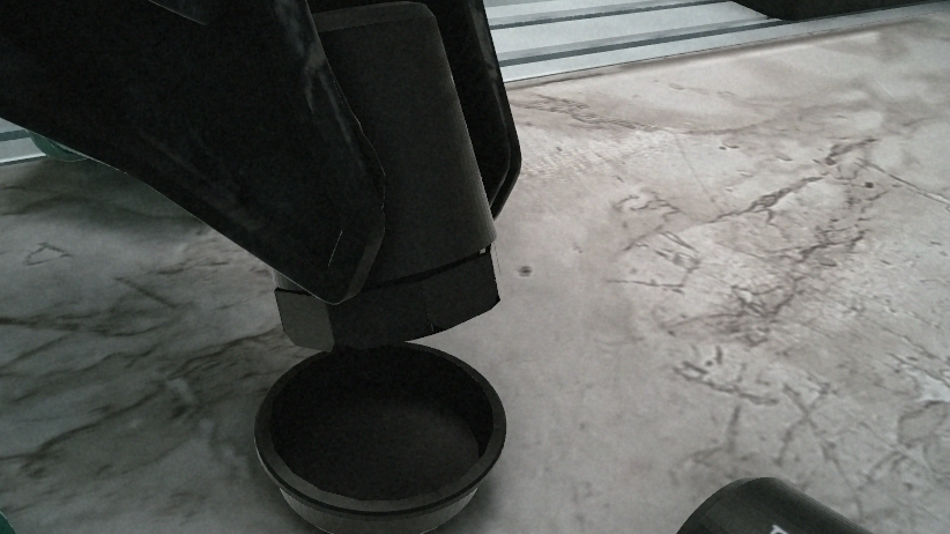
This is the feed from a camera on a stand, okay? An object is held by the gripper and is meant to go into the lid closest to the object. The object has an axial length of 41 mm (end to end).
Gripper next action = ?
Tilt the object's top 15 degrees right and 22 degrees toward the camera, pivoting on its lower end. Shift the object 1.5 mm left and 1.6 mm toward the camera. Then slide it straight in.
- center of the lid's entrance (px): [383, 415]
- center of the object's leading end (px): [399, 311]
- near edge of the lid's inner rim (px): [378, 501]
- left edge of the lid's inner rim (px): [270, 413]
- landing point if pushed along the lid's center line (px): [394, 408]
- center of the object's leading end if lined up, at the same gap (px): [388, 318]
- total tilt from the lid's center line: 26 degrees
